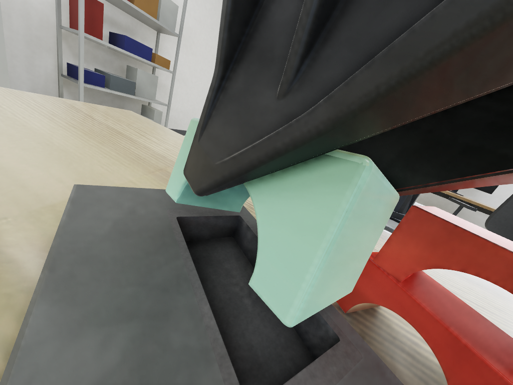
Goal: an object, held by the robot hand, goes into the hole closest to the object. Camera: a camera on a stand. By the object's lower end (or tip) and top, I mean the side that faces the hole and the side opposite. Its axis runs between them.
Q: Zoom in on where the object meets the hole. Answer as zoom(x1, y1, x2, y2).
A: zoom(100, 75, 410, 385)
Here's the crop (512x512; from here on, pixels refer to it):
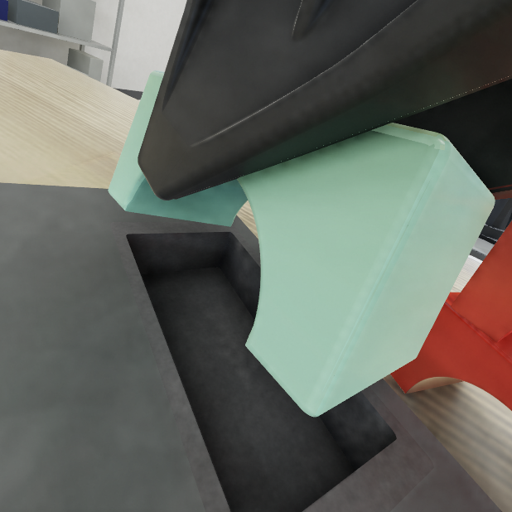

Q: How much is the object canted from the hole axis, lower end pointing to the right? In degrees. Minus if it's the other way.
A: -2

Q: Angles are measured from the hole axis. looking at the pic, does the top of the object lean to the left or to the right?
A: right

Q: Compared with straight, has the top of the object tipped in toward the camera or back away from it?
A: It has tipped 13 degrees back away from the camera.

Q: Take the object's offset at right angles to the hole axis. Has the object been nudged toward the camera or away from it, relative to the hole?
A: Toward it

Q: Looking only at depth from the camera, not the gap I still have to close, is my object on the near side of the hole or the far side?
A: It's on the near side.

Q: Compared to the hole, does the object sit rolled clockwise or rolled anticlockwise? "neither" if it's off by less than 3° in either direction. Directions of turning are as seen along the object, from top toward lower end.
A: Anticlockwise

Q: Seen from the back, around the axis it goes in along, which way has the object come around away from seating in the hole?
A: Counterclockwise
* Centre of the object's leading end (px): [234, 262]
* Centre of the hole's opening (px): [235, 316]
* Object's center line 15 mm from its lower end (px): [265, 190]
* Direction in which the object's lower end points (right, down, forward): [-0.38, 0.92, 0.12]
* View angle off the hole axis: 49°
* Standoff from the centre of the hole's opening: 12.8 mm
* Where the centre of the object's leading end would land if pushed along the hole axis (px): [216, 313]
